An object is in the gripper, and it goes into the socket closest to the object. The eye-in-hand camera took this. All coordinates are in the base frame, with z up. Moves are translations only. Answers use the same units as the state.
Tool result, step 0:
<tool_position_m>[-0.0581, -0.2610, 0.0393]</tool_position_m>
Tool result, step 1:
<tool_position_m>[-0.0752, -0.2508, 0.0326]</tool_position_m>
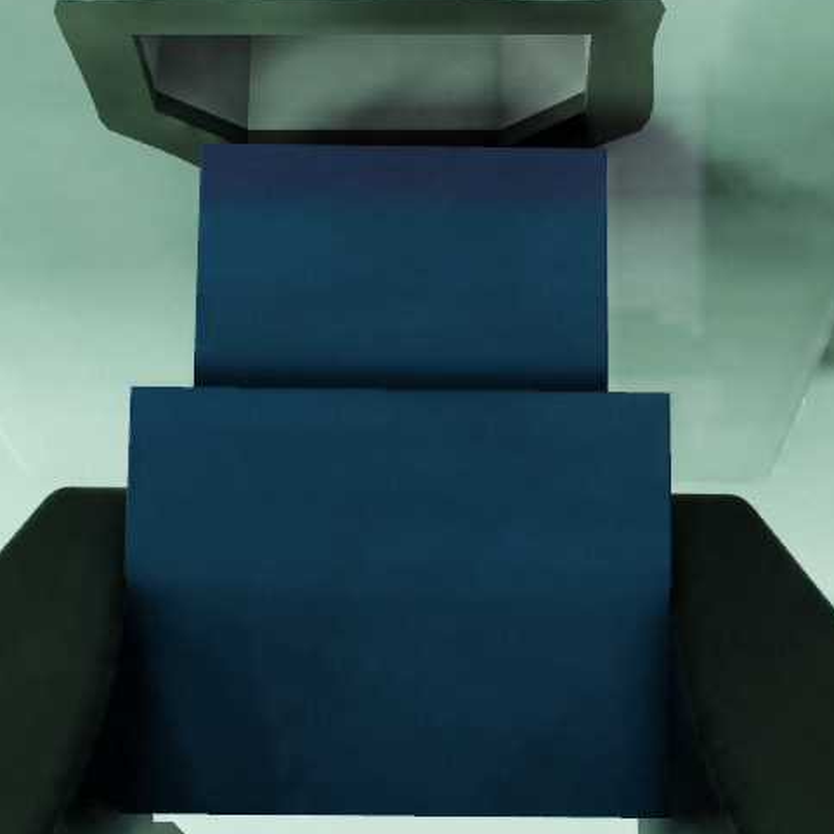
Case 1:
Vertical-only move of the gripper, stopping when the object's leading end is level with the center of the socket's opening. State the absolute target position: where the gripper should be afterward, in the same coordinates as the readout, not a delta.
[-0.0752, -0.2508, 0.0299]

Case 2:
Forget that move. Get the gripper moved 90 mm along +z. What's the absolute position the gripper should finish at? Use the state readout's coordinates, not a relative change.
[-0.0752, -0.2508, 0.1226]
